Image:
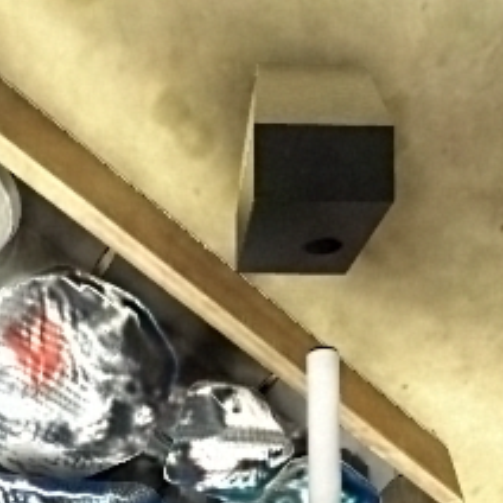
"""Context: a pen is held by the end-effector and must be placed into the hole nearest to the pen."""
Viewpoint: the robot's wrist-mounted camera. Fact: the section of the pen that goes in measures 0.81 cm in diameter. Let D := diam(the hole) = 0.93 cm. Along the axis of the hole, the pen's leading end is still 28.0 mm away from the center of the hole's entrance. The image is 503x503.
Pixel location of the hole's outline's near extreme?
(322, 238)
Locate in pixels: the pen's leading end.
(322, 351)
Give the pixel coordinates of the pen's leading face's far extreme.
(322, 357)
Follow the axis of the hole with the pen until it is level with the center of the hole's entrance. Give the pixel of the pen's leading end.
(322, 243)
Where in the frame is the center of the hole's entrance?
(322, 246)
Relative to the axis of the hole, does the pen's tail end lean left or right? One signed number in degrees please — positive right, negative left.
1
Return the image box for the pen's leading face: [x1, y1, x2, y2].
[306, 344, 338, 357]
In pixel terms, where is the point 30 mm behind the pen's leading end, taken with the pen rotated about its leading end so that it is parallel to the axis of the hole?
(323, 466)
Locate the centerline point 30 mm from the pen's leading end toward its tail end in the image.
(324, 463)
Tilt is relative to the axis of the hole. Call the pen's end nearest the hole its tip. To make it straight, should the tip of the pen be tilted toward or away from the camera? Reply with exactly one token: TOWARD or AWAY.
TOWARD
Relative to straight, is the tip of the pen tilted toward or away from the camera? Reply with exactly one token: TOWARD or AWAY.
AWAY
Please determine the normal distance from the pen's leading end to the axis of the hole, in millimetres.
2.0 mm
